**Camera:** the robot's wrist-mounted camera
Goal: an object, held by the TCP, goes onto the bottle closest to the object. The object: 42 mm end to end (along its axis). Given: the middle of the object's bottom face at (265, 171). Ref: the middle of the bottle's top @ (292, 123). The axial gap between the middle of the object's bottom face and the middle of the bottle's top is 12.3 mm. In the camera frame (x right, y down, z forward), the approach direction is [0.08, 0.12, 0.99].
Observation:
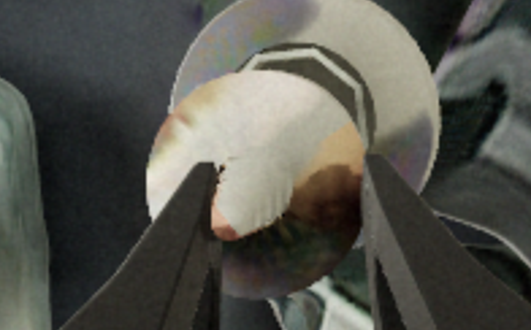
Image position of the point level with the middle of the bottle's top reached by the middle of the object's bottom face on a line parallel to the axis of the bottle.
(272, 163)
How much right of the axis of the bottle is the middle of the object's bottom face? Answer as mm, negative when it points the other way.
-4
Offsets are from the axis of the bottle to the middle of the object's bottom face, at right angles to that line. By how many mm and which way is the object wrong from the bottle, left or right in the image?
4 mm left
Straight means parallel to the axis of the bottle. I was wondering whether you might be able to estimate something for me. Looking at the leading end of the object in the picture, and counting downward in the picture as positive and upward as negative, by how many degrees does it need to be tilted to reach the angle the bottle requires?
+2°
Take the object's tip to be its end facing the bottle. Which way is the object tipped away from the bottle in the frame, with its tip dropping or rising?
rising
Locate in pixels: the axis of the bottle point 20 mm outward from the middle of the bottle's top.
(283, 130)
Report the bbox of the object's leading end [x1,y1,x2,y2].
[165, 69, 367, 275]
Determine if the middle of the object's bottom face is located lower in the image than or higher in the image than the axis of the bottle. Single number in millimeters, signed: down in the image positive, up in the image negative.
+8
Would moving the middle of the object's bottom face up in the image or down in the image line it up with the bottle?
Up
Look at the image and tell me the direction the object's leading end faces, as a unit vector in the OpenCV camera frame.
[0.07, 0.09, 0.99]
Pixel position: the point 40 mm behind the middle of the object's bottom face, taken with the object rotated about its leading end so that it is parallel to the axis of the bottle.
(227, 210)
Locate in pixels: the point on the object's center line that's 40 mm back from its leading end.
(230, 220)
